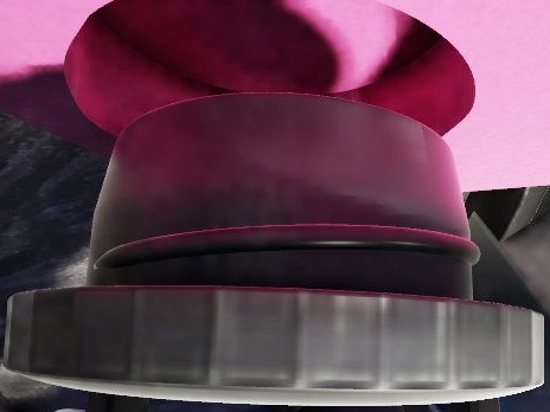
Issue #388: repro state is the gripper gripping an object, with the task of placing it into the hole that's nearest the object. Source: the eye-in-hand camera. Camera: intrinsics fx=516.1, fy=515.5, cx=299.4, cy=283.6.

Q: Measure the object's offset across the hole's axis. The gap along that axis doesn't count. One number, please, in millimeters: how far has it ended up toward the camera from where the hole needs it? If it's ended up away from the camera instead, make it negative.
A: -5.5 mm
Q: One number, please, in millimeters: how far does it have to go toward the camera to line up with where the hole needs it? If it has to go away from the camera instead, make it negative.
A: +5.5 mm
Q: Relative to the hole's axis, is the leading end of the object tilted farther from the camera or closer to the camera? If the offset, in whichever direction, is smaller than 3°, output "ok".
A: ok
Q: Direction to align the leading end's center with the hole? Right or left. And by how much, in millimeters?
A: 3.7 mm left
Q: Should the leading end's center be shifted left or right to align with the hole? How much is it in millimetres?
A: 3.7 mm left
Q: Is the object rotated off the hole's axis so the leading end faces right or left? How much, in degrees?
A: 0°
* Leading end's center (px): (286, 168)
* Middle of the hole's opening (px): (269, 114)
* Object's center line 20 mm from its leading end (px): (282, 268)
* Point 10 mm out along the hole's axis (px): (266, 165)
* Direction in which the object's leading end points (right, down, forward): [0.03, -0.99, 0.12]
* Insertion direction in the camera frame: [0.04, -0.99, 0.11]
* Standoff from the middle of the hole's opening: 8.6 mm
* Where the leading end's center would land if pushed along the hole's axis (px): (287, 127)
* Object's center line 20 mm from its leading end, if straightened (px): (281, 268)
